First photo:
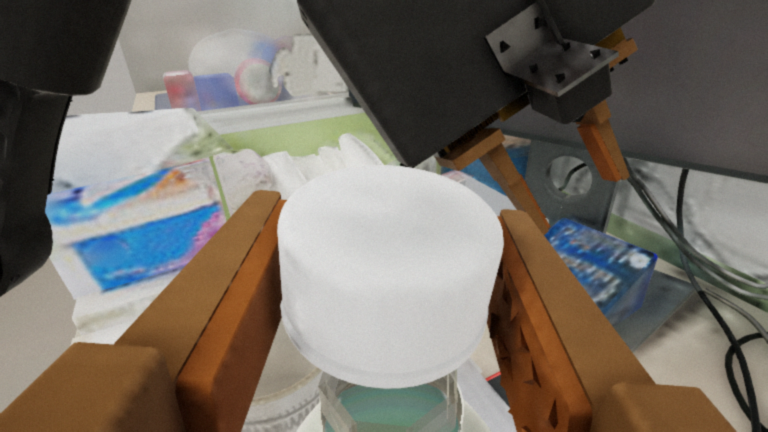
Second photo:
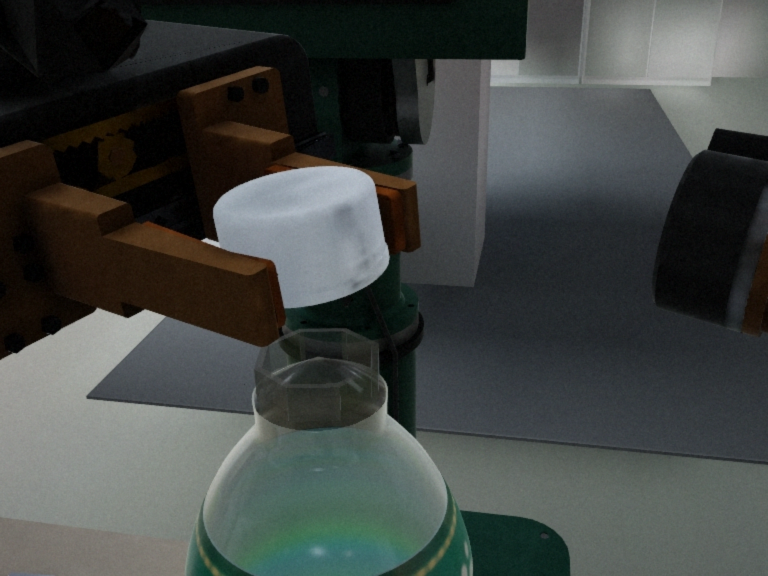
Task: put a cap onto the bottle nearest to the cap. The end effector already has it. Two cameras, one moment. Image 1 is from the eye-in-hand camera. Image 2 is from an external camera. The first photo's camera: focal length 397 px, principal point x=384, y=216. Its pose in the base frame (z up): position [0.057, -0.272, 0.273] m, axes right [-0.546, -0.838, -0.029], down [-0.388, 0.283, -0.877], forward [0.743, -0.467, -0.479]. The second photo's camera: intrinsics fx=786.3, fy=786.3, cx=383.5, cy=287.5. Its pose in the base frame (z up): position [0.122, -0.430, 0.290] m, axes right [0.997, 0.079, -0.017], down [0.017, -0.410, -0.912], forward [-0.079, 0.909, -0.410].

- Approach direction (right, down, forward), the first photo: [0.03, 0.88, 0.48]
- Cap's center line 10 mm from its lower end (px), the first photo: x=388, y=247
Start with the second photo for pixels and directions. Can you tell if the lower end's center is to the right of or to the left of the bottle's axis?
Left
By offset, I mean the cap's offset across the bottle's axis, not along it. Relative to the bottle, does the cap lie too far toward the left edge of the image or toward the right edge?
It lies too far toward the left edge.
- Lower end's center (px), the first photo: x=384, y=299
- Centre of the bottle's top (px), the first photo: x=389, y=369
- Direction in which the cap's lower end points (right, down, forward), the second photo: [0.14, 0.89, 0.43]
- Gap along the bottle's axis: 17.2 mm
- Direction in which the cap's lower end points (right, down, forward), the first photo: [-0.07, 0.83, 0.55]
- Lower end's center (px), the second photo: x=309, y=271
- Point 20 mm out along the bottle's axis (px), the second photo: x=312, y=260
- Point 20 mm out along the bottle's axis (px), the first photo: x=386, y=278
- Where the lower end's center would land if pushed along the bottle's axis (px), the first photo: x=387, y=376
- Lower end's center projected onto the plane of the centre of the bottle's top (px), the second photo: x=314, y=352
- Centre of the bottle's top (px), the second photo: x=318, y=355
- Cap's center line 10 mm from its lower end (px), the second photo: x=299, y=221
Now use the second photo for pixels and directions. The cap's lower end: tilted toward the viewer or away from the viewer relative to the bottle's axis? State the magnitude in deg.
1° away
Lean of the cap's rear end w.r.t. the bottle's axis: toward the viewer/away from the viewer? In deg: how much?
1° toward
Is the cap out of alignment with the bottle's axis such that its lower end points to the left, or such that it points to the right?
Right
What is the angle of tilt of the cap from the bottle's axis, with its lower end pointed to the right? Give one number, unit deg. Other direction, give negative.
7
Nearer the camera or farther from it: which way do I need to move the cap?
Nearer the camera.
